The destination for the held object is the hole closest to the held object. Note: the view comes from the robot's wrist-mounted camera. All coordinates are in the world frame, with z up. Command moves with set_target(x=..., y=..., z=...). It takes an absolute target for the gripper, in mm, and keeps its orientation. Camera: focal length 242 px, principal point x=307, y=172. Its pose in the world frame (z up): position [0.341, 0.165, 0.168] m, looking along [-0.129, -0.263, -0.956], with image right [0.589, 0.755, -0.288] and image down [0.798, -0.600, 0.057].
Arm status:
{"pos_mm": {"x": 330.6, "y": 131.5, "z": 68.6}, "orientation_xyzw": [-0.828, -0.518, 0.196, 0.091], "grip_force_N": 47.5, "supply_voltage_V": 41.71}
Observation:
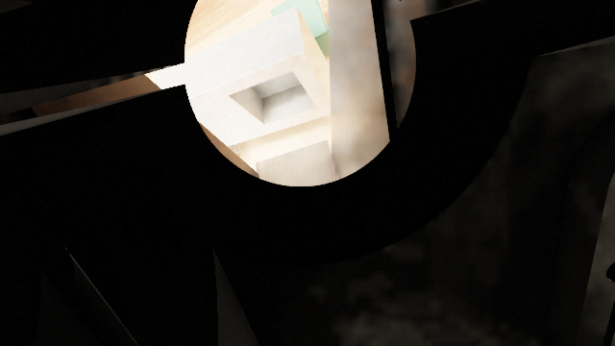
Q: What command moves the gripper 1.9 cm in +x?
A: set_target(x=349.6, y=131.5, z=68.6)
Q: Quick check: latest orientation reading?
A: [-0.828, -0.518, 0.196, 0.091]
